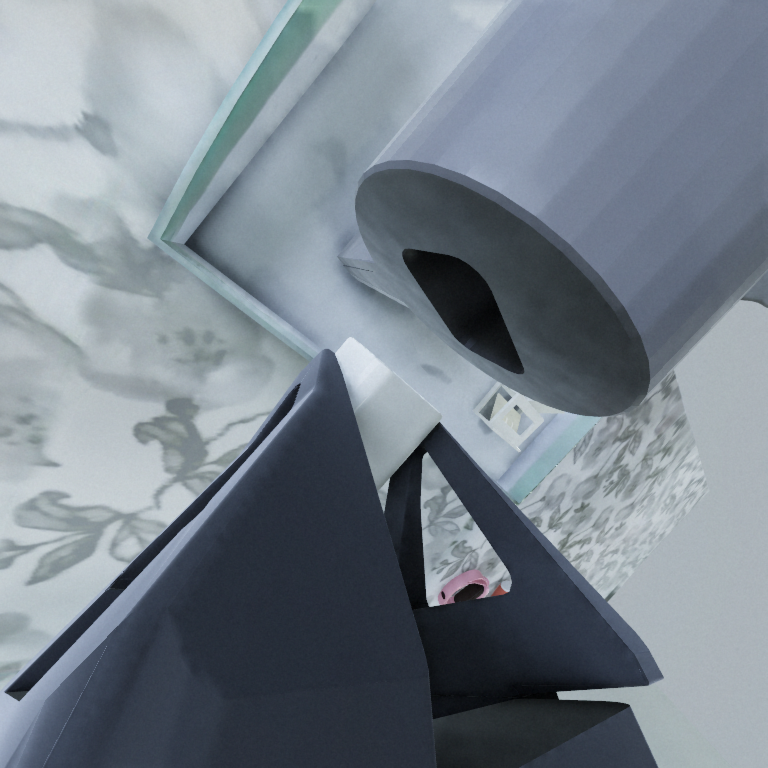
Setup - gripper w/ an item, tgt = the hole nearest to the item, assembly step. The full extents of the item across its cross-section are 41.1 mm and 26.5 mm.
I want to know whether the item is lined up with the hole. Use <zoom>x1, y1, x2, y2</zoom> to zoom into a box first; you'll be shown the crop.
<zoom>260, 210, 540, 490</zoom>
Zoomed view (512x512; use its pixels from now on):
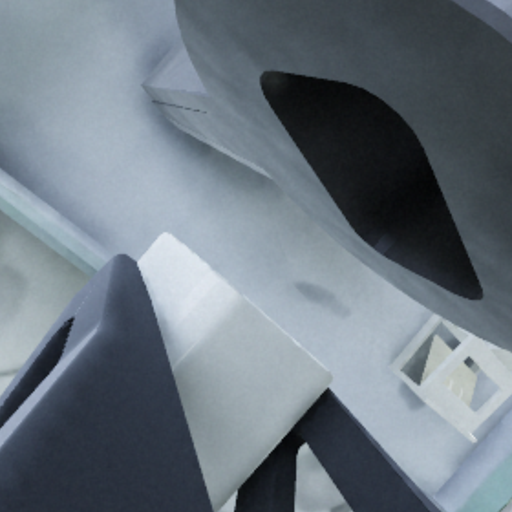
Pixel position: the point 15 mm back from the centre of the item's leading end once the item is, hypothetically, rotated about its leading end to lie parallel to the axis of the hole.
x=202, y=364
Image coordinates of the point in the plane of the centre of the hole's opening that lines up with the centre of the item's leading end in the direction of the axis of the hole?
x=333, y=216
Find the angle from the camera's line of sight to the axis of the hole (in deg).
71 degrees
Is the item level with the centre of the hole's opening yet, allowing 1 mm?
no
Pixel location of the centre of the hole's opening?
x=375, y=197
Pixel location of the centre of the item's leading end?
x=254, y=305
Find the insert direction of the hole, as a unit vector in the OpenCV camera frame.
[0.66, -0.75, -0.05]
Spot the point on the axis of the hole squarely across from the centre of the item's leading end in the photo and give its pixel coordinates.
x=268, y=317
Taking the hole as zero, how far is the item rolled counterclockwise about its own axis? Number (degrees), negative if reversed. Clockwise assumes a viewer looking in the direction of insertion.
+3
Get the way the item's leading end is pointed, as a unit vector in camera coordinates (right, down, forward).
[0.65, -0.76, -0.04]
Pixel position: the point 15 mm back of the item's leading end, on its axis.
x=203, y=365
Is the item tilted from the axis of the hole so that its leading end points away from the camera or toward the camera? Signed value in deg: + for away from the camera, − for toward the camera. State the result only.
0
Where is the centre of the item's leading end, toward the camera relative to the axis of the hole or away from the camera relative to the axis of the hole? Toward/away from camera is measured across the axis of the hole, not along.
away
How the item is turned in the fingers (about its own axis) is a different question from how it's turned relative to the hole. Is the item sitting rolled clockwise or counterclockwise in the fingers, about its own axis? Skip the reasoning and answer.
clockwise
